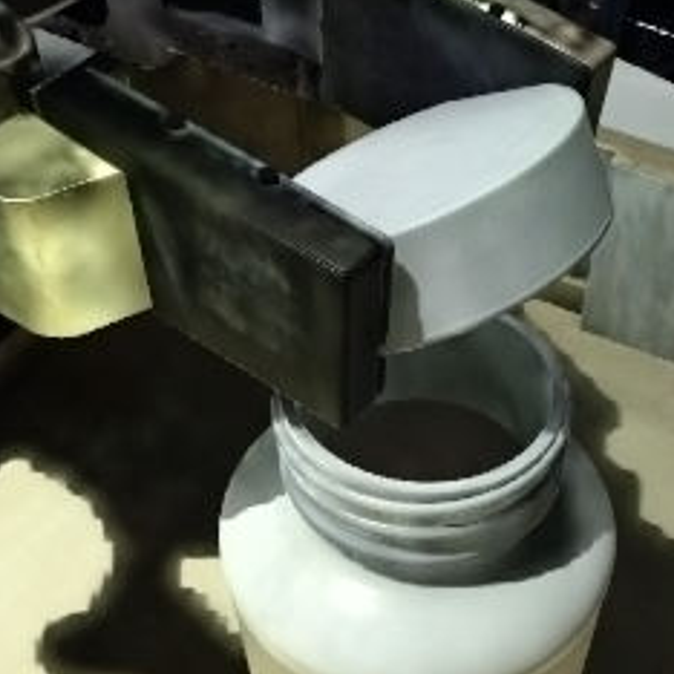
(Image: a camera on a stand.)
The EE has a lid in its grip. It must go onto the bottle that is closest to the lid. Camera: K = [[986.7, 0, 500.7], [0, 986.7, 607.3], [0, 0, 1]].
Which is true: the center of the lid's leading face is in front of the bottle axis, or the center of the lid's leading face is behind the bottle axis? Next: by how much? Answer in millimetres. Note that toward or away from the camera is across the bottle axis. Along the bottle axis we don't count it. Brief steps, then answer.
Leading end at x=447, y=262, bottle at x=426, y=385
Gap along the axis ≈ 11.2 mm
Pushed straight on, it lands at x=443, y=338
Its miss has a component of 47.7 px away from the viewer
Scale that way ≈ 5.64 px/mm
Offset = 47.7 / 5.64 = 8.5 mm
=> Behind, 8.5 mm
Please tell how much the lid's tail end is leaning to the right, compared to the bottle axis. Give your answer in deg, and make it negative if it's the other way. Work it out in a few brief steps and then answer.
Leading end at x=447, y=262
10 mm back along its center line: x=414, y=178
If it were straight, that would be at x=450, y=184
The difference has a component of 36.9 px to the left
At about 9.25 px/mm, that's 36.9 / 9.25 = 4.0 mm
Its tail end leans asin(4.0 / 10) = 24° that way, so its leading end points to the right
=> -24
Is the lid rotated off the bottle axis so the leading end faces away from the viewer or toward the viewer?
Toward
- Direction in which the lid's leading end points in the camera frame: [0.33, 0.71, 0.63]
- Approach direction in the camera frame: [-0.08, 0.56, 0.83]
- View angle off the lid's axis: 70 deg
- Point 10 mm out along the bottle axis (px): x=428, y=318
